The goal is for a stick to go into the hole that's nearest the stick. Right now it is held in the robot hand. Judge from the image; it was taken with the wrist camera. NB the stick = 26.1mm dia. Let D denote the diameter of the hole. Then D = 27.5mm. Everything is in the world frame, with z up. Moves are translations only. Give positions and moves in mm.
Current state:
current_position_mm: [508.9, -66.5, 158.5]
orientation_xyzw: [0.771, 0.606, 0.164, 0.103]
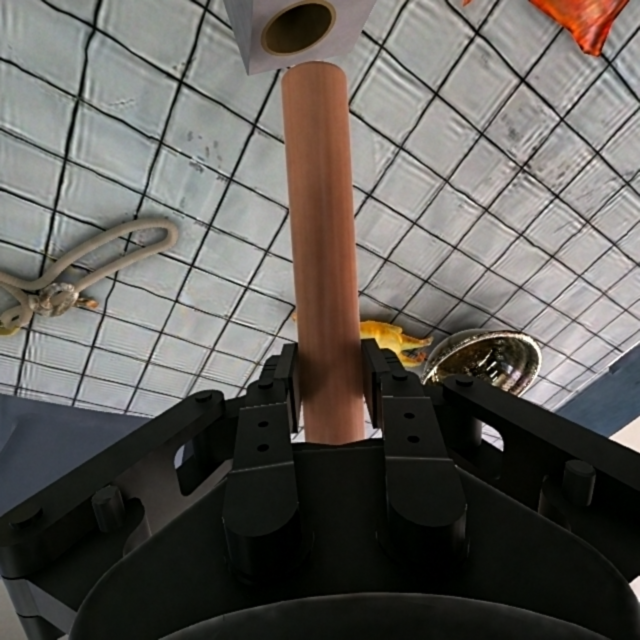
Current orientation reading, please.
[0.771, 0.606, 0.164, 0.103]

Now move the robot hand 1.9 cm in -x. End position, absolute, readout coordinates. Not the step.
[489.9, -66.5, 158.5]
